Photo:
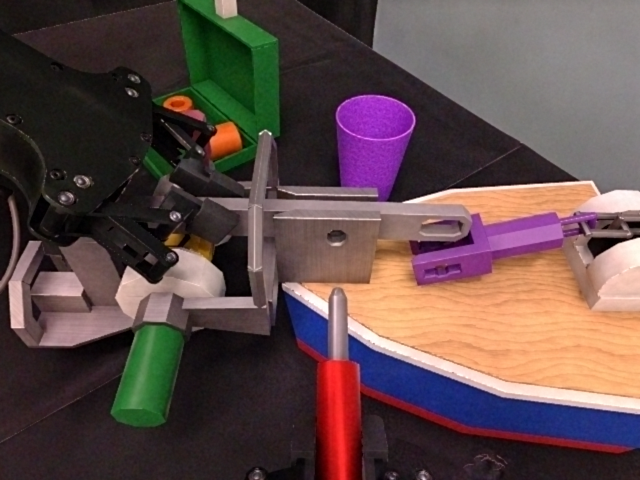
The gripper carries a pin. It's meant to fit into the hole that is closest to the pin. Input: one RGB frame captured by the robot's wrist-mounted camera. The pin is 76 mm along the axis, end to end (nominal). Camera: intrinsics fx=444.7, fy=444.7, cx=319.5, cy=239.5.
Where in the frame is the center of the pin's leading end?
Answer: (337, 288)

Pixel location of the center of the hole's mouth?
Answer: (336, 237)

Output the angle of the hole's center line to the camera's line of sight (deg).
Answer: 48.7°

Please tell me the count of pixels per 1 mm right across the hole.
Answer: 2.1

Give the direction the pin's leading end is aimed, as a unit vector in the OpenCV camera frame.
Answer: [0.02, -0.85, 0.53]

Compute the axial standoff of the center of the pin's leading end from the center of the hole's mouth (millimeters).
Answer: 32.1 mm

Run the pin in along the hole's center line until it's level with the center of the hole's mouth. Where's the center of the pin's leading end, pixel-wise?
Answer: (336, 233)

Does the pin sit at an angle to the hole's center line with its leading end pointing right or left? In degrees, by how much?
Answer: Right, 0.8°

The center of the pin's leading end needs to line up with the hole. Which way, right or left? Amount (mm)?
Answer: 0.0 mm

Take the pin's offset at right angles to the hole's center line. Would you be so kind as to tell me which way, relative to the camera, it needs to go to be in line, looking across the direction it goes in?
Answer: Away from the camera

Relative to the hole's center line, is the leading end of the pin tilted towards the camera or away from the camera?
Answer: Towards

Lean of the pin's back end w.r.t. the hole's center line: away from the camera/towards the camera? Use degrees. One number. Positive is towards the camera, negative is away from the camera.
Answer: -9.0
